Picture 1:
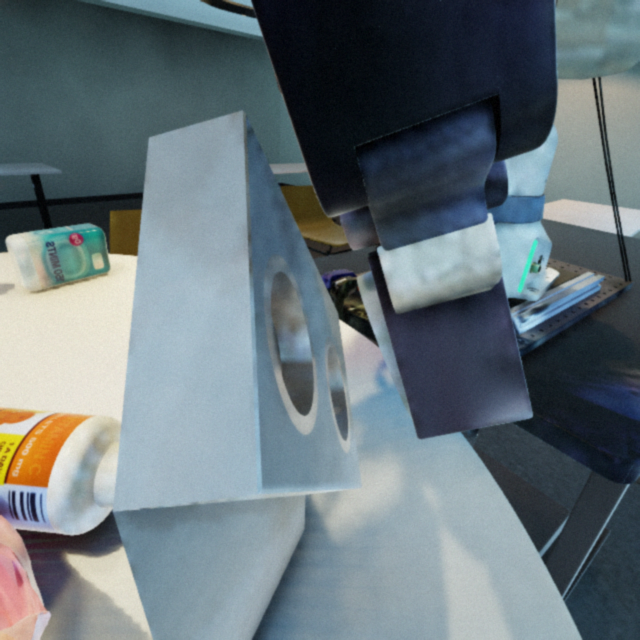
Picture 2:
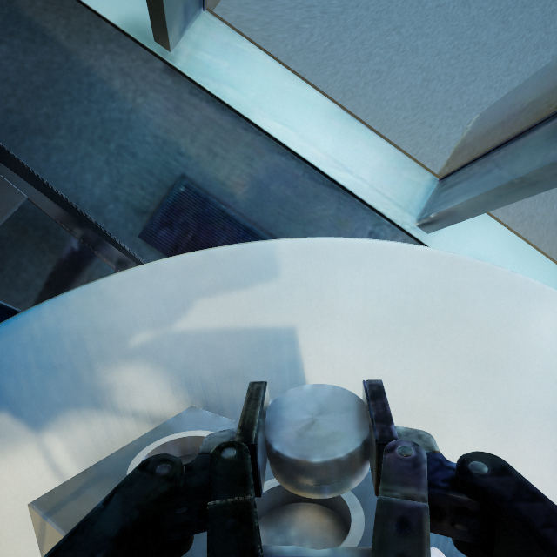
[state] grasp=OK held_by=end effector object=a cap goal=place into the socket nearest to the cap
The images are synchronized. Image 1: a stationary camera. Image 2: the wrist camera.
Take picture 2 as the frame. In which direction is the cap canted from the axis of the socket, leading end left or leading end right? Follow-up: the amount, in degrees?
1° right

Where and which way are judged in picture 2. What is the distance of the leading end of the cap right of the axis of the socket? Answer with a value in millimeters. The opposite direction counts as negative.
+10.6

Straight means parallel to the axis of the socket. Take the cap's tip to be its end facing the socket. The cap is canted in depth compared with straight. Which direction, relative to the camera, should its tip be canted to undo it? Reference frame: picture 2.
Toward the camera

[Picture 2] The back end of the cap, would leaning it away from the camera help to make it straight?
Yes

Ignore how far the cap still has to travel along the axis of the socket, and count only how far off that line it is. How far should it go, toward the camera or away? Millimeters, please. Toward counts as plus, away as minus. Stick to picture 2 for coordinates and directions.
+2.4 mm

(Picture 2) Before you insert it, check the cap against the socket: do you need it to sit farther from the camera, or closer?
Closer
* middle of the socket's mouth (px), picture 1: (295, 342)
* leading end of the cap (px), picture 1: (385, 347)
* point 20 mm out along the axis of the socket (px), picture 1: (365, 329)
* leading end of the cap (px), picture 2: (319, 454)
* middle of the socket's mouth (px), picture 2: (297, 517)
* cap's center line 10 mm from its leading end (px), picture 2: (317, 434)
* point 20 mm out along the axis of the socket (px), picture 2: (292, 472)
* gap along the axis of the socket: 24.8 mm
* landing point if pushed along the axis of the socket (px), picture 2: (324, 510)
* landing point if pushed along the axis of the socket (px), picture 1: (290, 364)
